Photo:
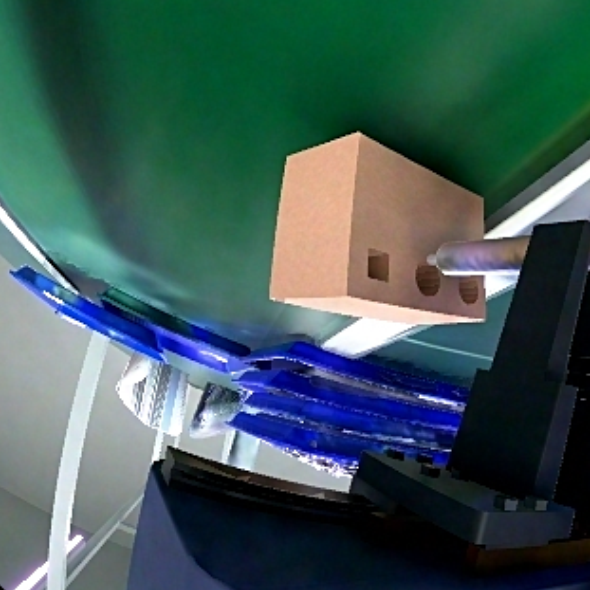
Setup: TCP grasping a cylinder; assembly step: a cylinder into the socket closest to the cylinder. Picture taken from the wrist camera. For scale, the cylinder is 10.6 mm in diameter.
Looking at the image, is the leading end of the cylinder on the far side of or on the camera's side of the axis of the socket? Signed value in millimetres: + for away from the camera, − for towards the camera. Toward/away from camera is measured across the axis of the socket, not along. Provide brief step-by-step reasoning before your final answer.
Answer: Leading end at (430, 259), socket at (428, 278)
Gap along the axis ≈ 0.5 mm
Pushed straight in, it lands at (428, 259)
Its miss has a component of 3.5 px away from the camera
Scale that way ≈ 1.85 px/mm
Offset = 3.5 / 1.85 = 1.9 mm
Answer: 1.9

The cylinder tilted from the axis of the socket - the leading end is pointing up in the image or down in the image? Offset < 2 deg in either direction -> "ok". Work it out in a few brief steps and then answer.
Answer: Leading end at (430, 259)
30 mm back along its center line: (491, 256)
If it were straight, that would be at (506, 248)
The difference has a component of 6.4 px down in the image
At about 3.3 px/mm, that's 6.4 / 3.3 = 1.9 mm
Its rear end leans asin(1.9 / 30) = 4° that way, so its leading end points up in the image
Answer: up

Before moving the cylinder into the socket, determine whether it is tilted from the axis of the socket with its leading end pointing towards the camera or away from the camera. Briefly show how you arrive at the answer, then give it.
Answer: If it were straight, the cylinder would be seen about 52° from end-on
It's seen about 37° from end-on
Its rear end leans 52 - 37 = 15° towards the camera, so its leading end points away from the camera
Answer: away
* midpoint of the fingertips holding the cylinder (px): (585, 242)
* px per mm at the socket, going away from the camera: 1.9
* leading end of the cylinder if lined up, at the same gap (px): (429, 278)
